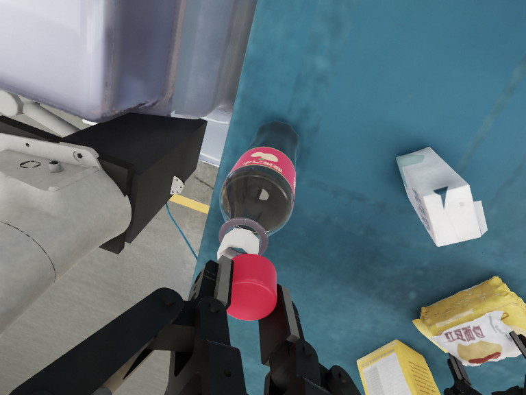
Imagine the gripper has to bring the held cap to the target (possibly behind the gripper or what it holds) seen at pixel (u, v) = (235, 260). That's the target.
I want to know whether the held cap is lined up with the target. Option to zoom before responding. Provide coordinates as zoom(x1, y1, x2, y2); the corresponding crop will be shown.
zoom(180, 220, 310, 350)
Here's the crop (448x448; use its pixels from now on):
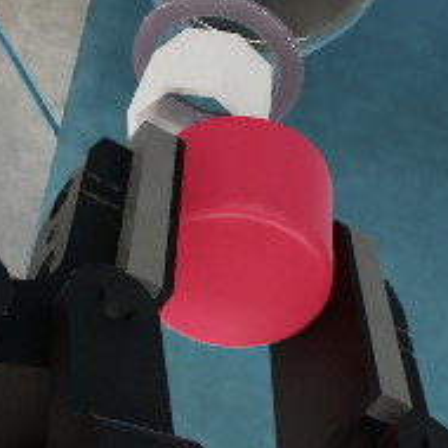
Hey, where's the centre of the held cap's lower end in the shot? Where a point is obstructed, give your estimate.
(240, 188)
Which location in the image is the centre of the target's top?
(191, 140)
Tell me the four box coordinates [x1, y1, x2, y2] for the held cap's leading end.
[151, 115, 331, 254]
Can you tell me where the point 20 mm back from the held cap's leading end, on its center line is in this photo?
(232, 282)
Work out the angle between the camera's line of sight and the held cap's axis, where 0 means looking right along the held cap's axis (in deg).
43°
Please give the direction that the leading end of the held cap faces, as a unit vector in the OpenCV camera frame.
[0.03, -0.47, 0.88]
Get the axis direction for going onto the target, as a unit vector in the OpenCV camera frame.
[0.15, -0.47, 0.87]
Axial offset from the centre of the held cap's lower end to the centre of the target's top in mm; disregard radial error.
11.3 mm
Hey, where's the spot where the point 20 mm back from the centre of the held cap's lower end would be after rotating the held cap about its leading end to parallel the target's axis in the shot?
(216, 281)
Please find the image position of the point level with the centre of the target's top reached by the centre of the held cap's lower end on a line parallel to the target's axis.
(252, 142)
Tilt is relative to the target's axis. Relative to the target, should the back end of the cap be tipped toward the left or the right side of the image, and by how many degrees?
Toward the left side, 7 degrees
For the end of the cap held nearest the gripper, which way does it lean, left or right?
right
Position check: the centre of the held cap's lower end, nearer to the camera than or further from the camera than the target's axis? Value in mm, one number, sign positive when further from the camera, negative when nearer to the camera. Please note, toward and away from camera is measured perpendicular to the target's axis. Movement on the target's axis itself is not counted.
-3.6
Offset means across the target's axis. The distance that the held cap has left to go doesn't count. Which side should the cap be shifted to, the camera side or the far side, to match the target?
The far side, 3.6 mm.
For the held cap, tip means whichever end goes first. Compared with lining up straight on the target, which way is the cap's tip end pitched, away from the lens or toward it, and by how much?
Away from the lens, 2°
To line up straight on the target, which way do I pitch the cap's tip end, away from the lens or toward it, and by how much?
Toward the lens, 2°
